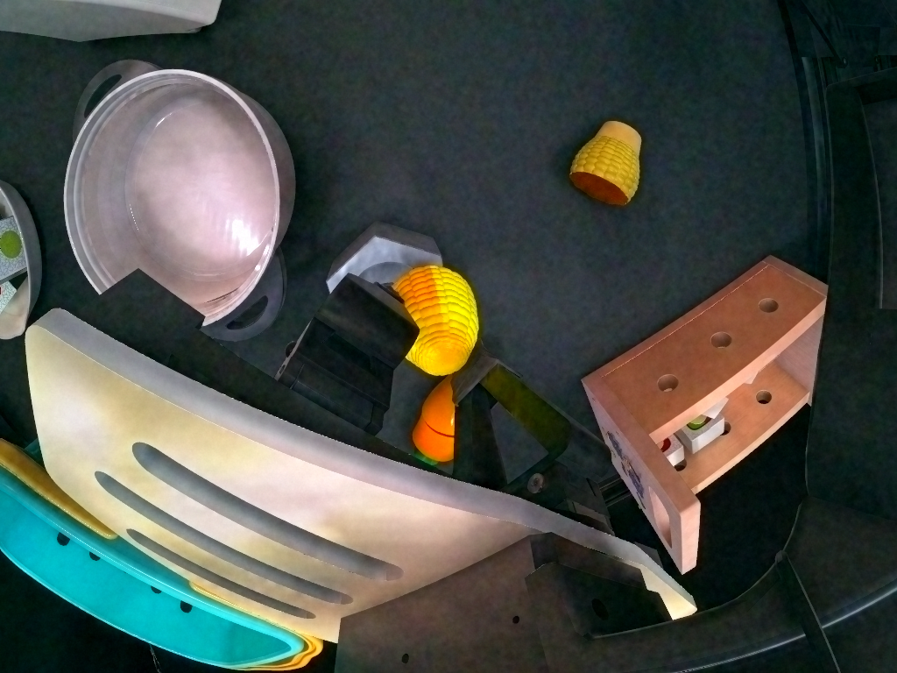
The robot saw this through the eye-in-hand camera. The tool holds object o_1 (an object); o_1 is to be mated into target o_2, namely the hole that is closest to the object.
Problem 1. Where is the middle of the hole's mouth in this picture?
(390, 298)
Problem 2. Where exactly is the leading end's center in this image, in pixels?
(429, 300)
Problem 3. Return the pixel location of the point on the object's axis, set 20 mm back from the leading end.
(436, 329)
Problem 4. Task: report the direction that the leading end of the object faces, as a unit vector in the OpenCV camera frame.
[-0.18, -0.63, 0.75]
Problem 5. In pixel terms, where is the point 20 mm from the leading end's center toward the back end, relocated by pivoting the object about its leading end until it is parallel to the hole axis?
(435, 321)
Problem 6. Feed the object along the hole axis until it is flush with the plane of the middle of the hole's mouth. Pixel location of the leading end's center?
(424, 282)
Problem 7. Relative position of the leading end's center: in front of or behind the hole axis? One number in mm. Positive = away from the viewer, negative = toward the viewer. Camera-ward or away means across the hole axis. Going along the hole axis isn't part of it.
-5.4
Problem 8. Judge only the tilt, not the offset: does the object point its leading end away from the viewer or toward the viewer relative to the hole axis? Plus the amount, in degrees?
11 degrees toward
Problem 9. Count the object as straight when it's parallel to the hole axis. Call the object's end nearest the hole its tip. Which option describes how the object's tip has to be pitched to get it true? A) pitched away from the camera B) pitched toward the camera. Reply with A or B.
A
